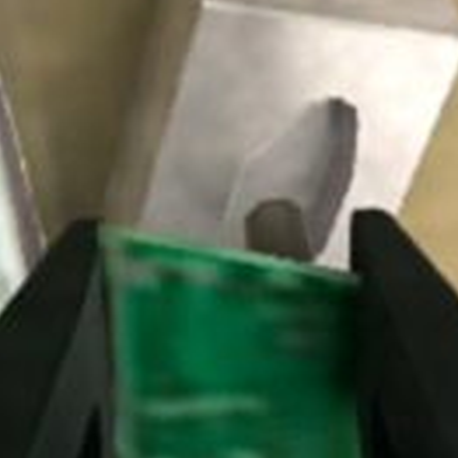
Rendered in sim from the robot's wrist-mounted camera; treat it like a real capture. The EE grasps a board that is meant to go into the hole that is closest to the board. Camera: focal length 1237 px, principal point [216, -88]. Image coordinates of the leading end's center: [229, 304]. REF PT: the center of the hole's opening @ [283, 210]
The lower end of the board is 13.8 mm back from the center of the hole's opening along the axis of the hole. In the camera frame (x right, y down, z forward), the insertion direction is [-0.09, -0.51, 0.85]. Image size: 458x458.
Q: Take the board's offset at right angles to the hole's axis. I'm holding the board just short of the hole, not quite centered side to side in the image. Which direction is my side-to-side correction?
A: Rightward.

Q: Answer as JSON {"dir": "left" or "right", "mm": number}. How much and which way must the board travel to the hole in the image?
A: {"dir": "right", "mm": 7}

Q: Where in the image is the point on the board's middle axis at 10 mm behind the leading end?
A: [239, 393]

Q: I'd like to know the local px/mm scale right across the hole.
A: 9.5

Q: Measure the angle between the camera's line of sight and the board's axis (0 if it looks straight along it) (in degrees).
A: 48.1

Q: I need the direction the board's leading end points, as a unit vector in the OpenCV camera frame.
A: [-0.08, -0.50, 0.86]

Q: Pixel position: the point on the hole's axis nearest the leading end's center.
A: [302, 313]

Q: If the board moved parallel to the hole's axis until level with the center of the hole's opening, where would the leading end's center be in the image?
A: [216, 200]

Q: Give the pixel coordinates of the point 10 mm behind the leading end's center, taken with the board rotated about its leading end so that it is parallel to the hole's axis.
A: [240, 394]
